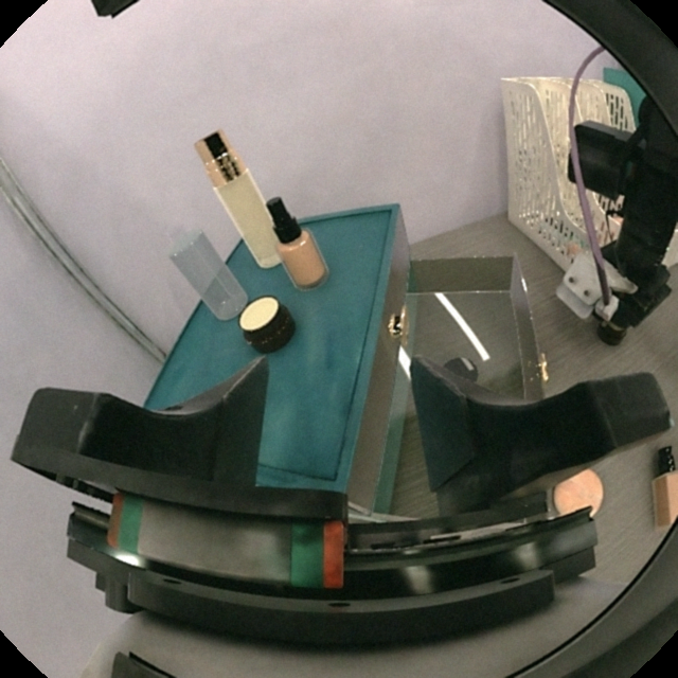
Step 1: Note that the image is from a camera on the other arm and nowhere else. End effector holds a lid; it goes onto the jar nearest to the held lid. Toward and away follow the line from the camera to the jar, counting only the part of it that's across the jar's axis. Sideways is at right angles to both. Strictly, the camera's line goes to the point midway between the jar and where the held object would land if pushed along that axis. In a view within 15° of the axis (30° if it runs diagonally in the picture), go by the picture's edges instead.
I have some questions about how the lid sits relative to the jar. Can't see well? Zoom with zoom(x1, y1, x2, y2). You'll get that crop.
zoom(568, 290, 678, 400)
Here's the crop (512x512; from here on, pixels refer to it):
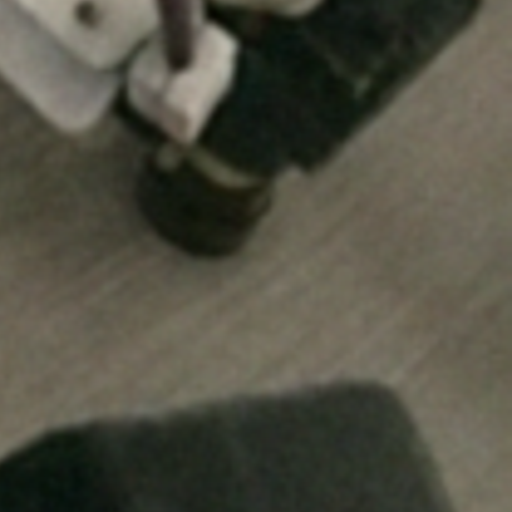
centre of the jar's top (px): (225,137)
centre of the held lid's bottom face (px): (237,118)
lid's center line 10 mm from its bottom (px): (250,94)
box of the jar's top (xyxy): [168, 85, 281, 192]
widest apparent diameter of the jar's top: 128 px
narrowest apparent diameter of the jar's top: 88 px
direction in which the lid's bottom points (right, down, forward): [0.23, 0.63, 0.74]
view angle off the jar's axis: 48.3°
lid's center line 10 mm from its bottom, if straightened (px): (249,95)
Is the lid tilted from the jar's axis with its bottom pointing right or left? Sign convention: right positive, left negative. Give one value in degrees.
-1.7
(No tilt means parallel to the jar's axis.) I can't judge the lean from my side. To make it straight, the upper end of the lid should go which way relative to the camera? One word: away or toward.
toward
